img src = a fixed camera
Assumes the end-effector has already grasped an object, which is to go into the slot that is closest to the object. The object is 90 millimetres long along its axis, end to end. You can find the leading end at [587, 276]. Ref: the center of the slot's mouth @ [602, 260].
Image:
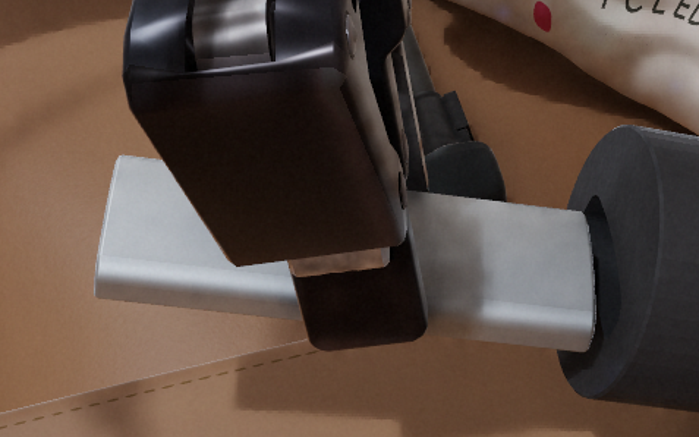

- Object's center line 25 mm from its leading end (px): [458, 260]
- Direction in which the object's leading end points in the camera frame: [0.98, 0.12, 0.14]
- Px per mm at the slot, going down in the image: 5.2
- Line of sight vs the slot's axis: 69°
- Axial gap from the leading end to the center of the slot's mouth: 4 mm
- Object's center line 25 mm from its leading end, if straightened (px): [462, 257]
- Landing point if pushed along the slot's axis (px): [605, 278]
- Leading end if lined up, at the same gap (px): [584, 258]
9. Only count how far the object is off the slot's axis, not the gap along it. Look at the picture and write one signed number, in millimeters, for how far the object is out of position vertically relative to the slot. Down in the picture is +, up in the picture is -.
+3 mm
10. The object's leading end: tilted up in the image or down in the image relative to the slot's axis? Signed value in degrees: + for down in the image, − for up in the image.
-2
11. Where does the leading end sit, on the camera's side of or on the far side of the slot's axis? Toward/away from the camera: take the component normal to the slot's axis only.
Camera's side
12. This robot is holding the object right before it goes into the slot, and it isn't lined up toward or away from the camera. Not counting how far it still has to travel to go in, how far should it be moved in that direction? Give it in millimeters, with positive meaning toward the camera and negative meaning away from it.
-3 mm
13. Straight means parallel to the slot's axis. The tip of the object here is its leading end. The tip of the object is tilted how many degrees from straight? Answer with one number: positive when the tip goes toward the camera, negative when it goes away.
+9°
